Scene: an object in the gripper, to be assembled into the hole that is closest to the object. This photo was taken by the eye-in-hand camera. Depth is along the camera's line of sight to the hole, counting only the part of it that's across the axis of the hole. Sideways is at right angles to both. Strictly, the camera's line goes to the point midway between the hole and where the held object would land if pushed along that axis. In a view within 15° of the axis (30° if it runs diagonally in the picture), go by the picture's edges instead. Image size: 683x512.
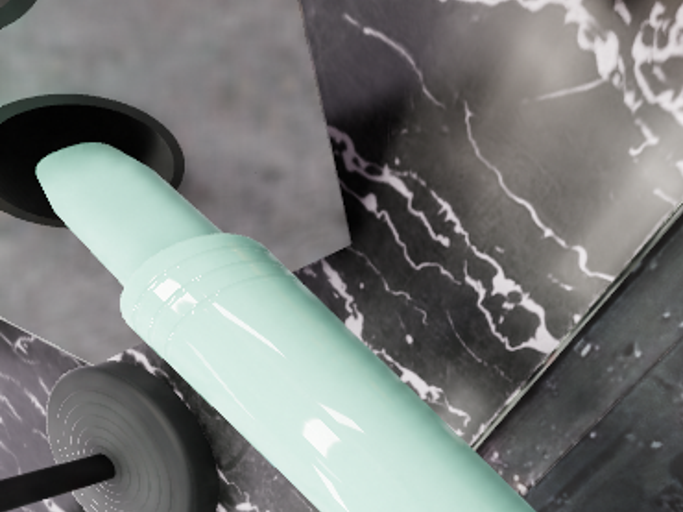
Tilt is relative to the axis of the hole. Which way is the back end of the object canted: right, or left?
It's canted right.
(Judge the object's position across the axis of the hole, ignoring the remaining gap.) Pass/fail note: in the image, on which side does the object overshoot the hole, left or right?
Left
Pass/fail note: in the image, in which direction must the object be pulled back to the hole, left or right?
Right
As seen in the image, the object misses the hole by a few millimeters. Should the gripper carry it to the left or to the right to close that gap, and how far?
To the right, 1.0 mm
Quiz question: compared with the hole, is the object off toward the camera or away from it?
Toward it
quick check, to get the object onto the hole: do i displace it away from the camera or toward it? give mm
away from the camera, 6.8 mm
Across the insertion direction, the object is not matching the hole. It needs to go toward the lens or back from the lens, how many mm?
Back from the lens, 6.8 mm.
